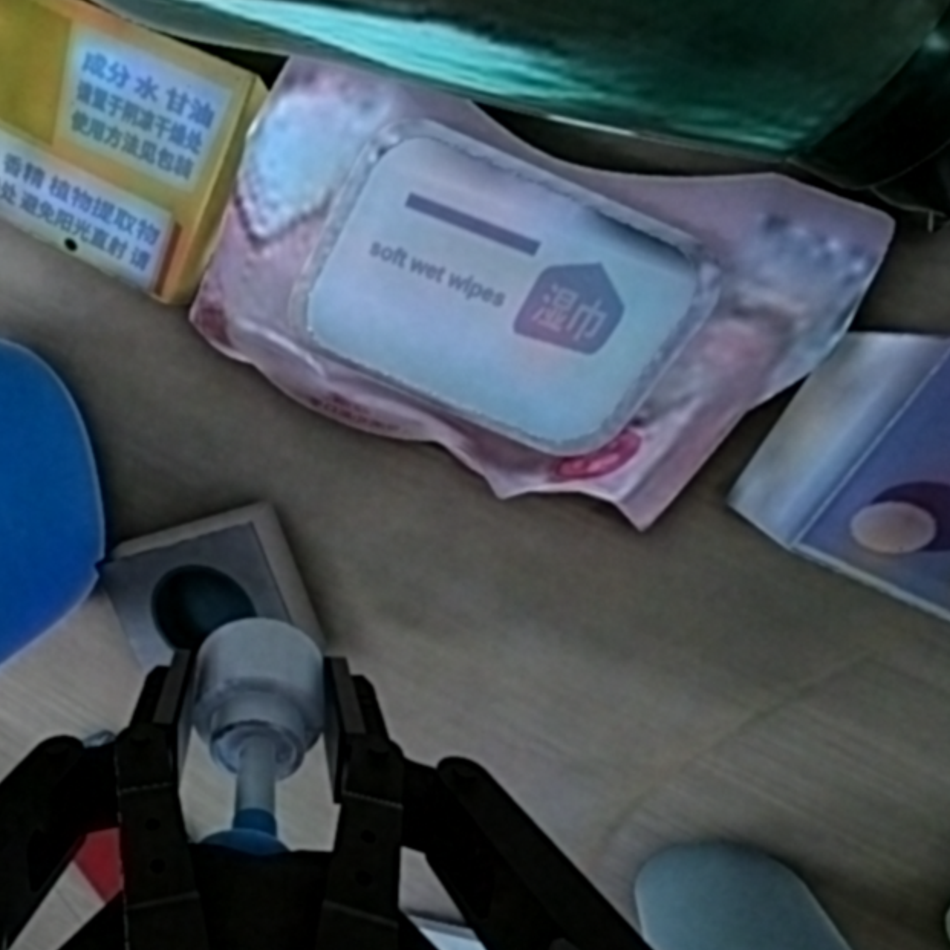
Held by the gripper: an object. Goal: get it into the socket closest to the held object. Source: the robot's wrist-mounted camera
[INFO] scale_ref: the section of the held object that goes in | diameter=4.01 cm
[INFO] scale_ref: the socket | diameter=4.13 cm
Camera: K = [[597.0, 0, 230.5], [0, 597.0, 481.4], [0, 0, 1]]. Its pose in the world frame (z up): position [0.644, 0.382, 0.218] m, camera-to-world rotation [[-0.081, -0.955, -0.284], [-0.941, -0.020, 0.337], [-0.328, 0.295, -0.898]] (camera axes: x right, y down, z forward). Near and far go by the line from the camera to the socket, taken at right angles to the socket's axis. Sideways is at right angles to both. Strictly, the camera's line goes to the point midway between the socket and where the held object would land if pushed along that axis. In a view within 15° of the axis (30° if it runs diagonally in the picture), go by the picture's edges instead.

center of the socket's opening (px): (202, 617)
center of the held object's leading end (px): (259, 666)
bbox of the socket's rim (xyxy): [155, 570, 252, 663]
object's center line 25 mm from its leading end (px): (258, 731)
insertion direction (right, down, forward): [0.33, -0.29, 0.90]
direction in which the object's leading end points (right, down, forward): [0.06, -0.46, 0.89]
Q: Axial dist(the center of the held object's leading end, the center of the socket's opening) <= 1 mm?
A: no
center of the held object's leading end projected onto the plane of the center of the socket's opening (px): (286, 611)
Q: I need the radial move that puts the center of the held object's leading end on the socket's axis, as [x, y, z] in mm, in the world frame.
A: [-6.3, 34.6, 0.0]
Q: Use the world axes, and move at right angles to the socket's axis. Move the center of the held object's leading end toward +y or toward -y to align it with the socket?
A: +y
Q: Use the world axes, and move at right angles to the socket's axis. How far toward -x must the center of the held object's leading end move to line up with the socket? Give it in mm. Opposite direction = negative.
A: +6
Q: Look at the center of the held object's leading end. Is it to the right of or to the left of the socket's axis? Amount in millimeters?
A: 26 mm right
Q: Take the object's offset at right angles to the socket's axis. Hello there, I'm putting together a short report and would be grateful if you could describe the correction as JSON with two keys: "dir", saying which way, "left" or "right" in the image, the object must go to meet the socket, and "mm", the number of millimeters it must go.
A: {"dir": "left", "mm": 26}
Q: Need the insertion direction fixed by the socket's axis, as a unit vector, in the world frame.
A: [0.00, 0.00, -1.00]
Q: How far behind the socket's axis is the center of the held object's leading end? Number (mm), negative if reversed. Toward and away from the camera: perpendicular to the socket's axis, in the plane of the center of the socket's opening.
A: -24
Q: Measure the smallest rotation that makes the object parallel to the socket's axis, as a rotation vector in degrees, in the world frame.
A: [-15, 10, 0]
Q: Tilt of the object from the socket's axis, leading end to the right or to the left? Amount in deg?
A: 18° left
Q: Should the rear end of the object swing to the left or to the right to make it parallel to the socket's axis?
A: left
